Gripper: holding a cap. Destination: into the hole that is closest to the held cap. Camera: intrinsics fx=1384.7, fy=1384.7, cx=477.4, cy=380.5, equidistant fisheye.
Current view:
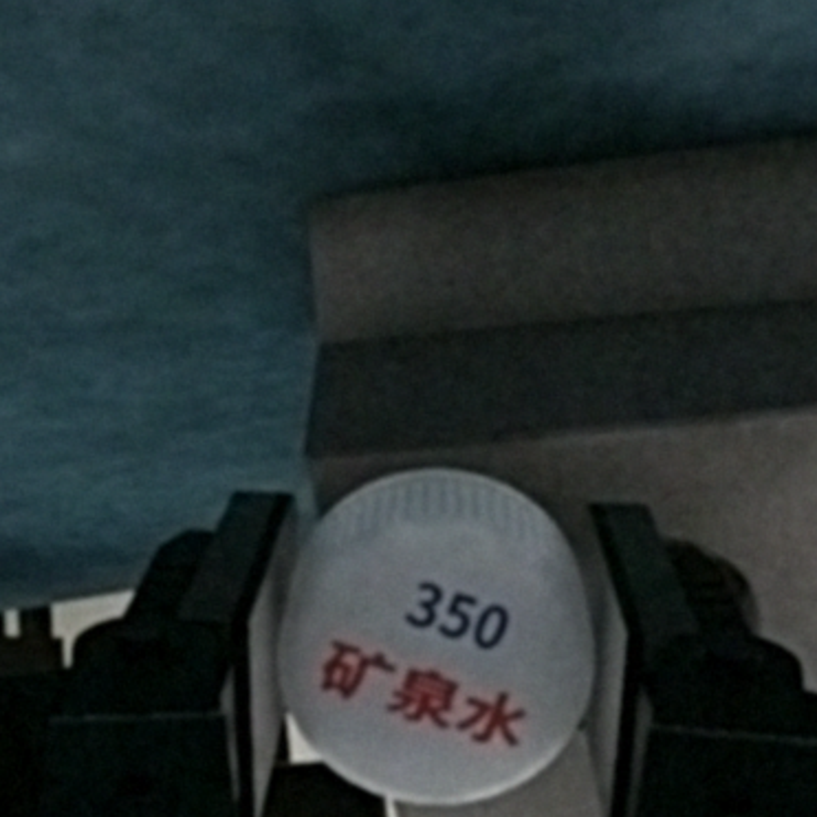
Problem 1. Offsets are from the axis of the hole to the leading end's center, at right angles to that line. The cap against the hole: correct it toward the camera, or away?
away

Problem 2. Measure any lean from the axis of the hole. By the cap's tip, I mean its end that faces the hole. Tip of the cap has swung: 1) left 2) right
1

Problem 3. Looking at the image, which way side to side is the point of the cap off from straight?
Left

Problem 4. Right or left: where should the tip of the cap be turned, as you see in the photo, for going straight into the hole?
right

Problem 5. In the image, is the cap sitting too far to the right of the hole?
No

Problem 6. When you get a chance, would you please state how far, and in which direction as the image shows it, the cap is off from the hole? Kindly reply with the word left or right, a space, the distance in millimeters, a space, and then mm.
left 21.7 mm

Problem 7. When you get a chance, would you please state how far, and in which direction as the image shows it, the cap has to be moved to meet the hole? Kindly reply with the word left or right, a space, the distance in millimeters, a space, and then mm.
right 21.7 mm

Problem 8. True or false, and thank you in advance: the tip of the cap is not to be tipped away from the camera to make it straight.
True
